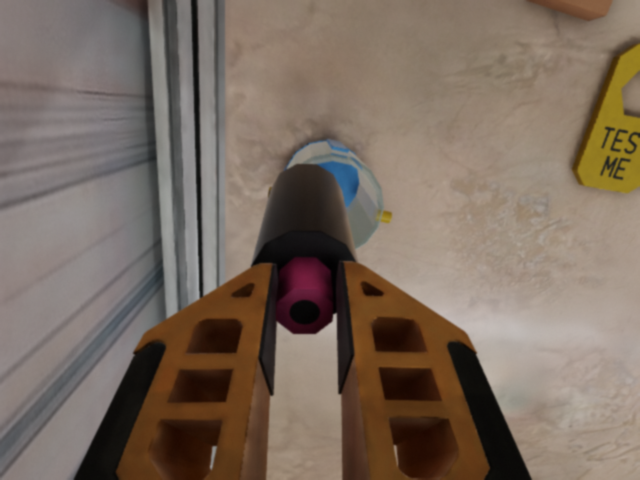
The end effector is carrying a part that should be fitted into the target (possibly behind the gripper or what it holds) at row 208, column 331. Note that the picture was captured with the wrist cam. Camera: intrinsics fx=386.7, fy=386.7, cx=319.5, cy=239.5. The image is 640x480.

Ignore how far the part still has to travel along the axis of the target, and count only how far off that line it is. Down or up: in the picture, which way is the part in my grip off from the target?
up
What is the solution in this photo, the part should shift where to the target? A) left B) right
B
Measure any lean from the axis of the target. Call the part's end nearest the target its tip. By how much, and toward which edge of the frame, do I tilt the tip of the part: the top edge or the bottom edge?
8° toward the bottom edge
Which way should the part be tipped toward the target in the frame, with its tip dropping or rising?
dropping
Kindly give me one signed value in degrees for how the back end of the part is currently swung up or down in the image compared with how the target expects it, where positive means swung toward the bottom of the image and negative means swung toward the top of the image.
+8°
